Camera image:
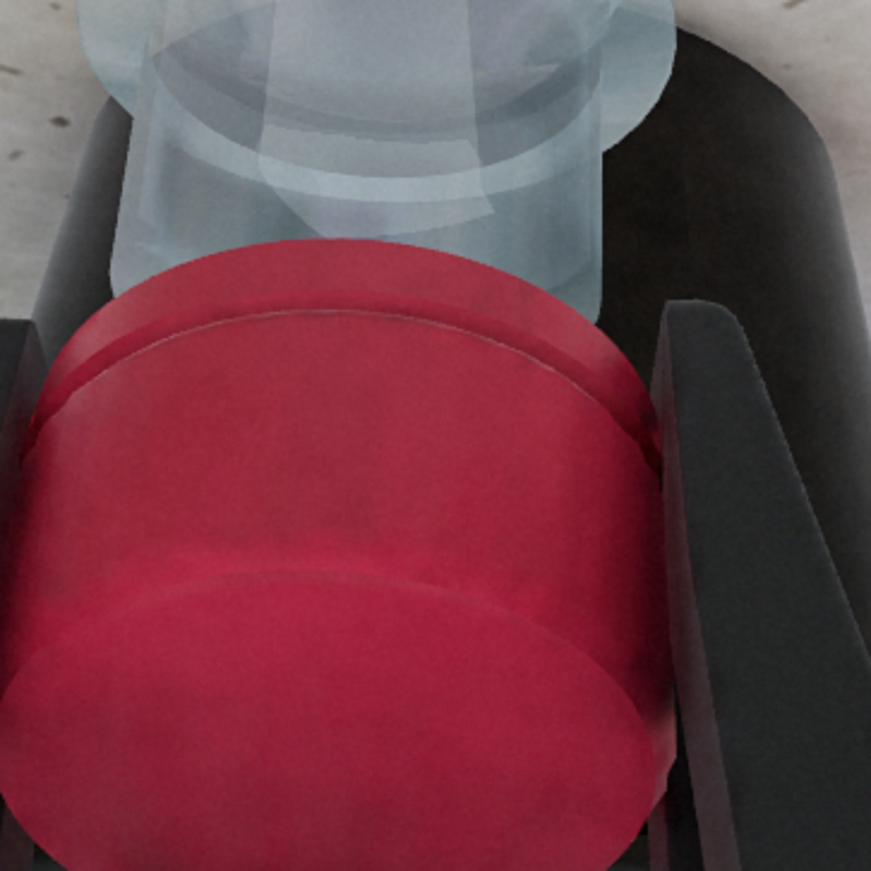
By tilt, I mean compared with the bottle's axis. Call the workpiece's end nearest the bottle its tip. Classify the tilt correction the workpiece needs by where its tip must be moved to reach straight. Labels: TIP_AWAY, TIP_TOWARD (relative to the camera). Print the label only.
TIP_TOWARD
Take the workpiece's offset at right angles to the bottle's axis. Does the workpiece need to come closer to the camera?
Yes.
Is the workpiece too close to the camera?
No.
